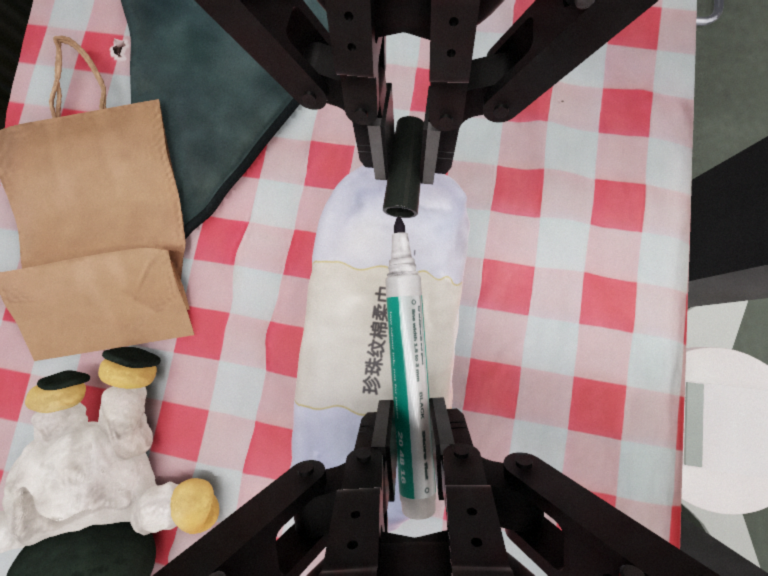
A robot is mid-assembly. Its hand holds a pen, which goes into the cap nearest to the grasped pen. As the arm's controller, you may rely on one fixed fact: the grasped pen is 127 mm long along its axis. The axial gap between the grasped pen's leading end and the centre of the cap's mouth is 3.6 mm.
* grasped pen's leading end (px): (398, 217)
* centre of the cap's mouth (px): (400, 212)
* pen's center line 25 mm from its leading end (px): (402, 273)
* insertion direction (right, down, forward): [0.12, -0.99, 0.12]
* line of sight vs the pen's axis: 76.2 degrees
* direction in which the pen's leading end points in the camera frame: [-0.07, -1.00, 0.06]
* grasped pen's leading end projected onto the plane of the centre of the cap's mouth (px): (399, 209)
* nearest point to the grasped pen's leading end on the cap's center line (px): (399, 220)
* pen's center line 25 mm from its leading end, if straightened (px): (391, 272)
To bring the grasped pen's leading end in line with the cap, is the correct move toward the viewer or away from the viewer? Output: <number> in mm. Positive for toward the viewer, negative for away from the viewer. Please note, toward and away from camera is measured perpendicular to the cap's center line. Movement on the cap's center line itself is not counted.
-4.0
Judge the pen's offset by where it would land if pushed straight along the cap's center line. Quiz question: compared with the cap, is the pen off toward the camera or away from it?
Toward it
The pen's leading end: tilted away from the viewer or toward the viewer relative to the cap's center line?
toward
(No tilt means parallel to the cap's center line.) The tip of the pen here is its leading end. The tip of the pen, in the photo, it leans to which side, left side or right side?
left
